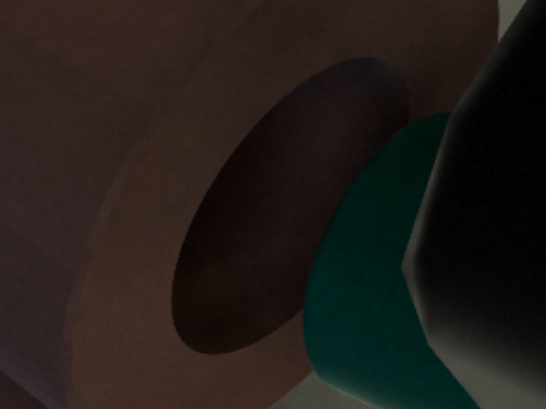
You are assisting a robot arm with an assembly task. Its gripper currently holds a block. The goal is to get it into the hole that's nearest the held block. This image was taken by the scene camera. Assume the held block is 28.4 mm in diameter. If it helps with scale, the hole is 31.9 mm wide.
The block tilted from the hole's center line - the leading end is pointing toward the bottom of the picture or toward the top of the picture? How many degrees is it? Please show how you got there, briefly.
Leading end at x=393, y=253
10 mm back along its center line: x=487, y=288
If it were straight, that would be at x=481, y=305
The difference has a component of 17.8 px toward the top of the picture
At about 11.37 px/mm, that's 17.8 / 11.37 = 1.6 mm
Its tail end leans asin(1.6 / 10) = 9° that way, so its leading end points toward the bottom of the picture
So: Down, 9°

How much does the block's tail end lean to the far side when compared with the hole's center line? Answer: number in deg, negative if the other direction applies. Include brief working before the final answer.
If it were straight, the block would be seen about 66° from end-on
It's seen about 62° from end-on
Its tail end leans 66 - 62 = 4° to the near side, so its leading end points to the far side
So: -4

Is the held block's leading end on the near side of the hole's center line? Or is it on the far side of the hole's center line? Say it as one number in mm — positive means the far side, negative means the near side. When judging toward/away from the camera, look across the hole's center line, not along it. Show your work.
Leading end at x=393, y=253, hole at x=292, y=213
Gap along the axis ≈ 7.2 mm
Pushed straight in, it lands at x=334, y=218
Its miss has a component of 37.7 px to the far side
Scale that way ≈ 4.68 px/mm
Offset = 37.7 / 4.68 = 8.1 mm
So: 8.1

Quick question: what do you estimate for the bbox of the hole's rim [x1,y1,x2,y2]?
[171, 58, 408, 354]

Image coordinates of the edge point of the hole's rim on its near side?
x=219, y=170

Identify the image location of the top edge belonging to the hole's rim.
x=393, y=65
